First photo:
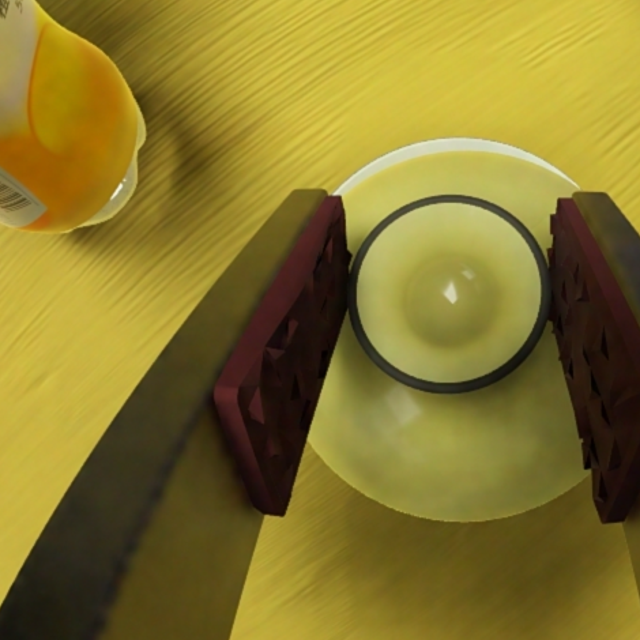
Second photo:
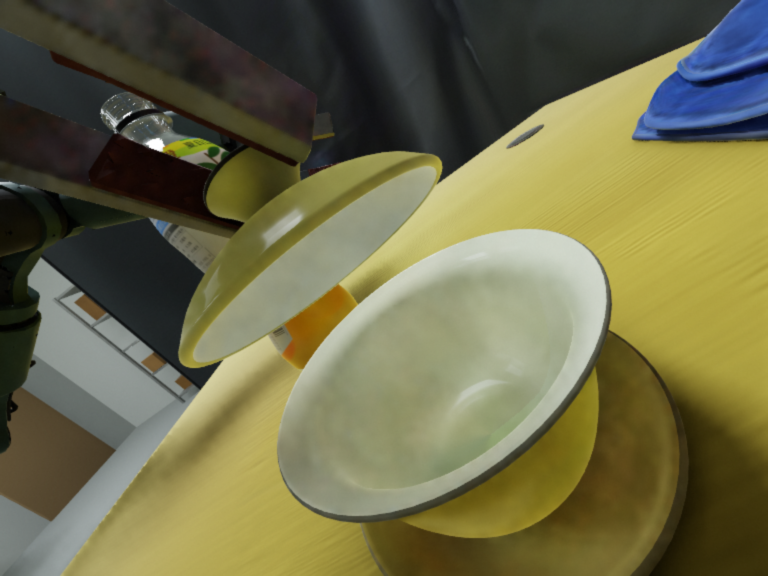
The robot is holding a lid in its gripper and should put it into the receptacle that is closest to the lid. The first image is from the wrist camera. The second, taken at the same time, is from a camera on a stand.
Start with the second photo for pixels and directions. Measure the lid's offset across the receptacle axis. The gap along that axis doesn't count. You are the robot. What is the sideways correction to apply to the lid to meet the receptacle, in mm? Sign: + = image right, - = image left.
+7 mm
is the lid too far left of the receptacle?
yes
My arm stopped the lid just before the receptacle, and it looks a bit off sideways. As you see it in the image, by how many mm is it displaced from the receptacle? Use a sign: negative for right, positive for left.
+7 mm
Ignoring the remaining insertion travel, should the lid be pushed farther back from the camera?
No.
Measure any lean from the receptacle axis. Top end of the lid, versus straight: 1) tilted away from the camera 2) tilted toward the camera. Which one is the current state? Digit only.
1
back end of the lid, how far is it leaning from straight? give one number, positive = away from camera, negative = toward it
+19°
